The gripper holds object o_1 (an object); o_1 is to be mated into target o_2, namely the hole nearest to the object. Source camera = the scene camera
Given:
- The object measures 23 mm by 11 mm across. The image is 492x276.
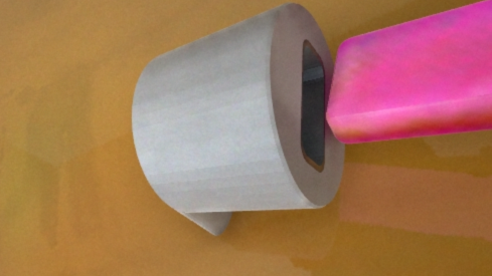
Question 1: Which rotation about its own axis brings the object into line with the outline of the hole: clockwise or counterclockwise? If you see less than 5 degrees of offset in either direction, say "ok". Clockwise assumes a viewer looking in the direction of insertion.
Counterclockwise
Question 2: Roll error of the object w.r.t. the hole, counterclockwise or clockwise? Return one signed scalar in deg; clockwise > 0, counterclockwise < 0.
15
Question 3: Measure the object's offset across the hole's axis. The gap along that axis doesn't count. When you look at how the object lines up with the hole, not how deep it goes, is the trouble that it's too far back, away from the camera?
Yes
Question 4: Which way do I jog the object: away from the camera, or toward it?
toward
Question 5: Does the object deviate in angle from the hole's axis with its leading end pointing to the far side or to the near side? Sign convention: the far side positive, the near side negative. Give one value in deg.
1
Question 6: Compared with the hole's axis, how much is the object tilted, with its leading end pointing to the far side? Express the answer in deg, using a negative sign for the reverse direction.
1
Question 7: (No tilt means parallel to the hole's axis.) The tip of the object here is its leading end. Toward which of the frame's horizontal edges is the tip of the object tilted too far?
Toward the top edge
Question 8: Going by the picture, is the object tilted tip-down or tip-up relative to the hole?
tip-up
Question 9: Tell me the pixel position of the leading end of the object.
(335, 92)
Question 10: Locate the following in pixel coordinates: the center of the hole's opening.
(313, 105)
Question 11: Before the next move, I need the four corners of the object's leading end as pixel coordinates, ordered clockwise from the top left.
(335, 38), (348, 70), (336, 148), (320, 119)
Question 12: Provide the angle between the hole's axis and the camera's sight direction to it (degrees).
73
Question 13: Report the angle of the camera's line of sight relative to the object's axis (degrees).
75
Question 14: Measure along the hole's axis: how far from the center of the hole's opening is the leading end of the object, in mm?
2 mm
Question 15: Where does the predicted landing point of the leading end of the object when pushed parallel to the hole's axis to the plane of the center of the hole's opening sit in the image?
(325, 94)
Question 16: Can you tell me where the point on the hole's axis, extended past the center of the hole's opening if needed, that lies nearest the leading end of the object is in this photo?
(324, 103)
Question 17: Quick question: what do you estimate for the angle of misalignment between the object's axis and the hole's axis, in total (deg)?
3
